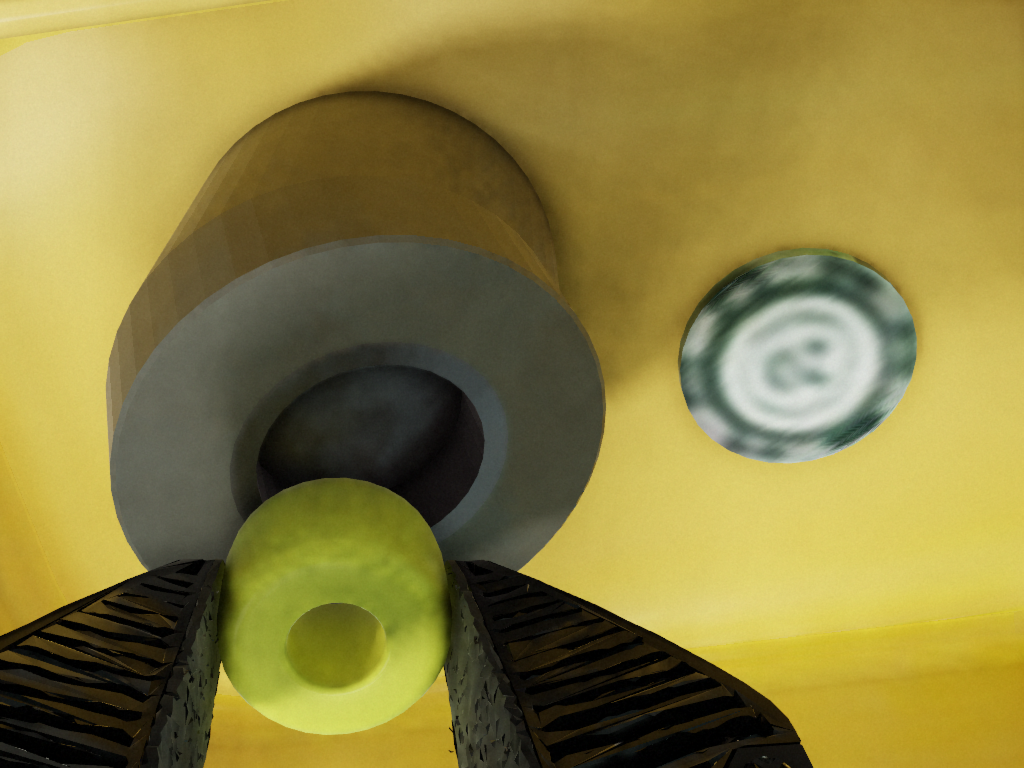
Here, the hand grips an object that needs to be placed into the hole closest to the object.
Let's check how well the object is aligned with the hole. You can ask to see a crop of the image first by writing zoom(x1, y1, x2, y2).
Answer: zoom(70, 198, 640, 768)
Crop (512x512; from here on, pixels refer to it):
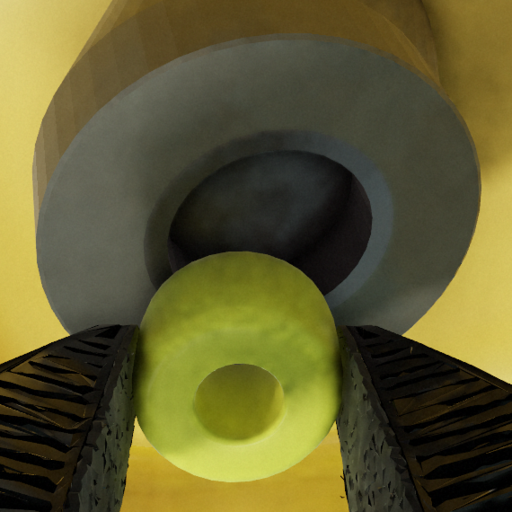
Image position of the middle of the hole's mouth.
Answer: [272, 237]
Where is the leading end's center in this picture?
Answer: [238, 328]
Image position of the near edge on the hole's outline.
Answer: [249, 154]
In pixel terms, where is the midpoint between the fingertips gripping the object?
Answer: [238, 347]
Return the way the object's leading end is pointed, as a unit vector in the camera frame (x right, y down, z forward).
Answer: [-0.14, -0.37, 0.92]
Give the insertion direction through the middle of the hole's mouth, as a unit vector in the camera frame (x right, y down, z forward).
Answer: [-0.30, -0.55, 0.78]
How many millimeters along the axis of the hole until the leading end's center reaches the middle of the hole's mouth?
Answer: 5.6 mm
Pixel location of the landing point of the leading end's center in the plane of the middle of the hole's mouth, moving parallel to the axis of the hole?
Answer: [231, 303]
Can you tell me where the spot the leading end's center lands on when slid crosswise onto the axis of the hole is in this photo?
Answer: [280, 261]
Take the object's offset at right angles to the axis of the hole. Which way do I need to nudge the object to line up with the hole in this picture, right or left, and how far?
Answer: Right, 8.6 mm
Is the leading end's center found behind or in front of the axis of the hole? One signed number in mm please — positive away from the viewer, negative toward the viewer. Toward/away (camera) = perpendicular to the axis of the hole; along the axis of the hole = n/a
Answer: 9.9
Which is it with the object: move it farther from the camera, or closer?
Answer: Move it closer to the camera, 9.9 mm.
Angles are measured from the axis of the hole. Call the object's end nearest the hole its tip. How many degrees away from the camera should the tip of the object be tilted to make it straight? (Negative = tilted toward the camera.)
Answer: -14°
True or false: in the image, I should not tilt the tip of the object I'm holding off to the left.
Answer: False
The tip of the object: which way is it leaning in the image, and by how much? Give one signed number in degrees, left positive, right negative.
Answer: -7°
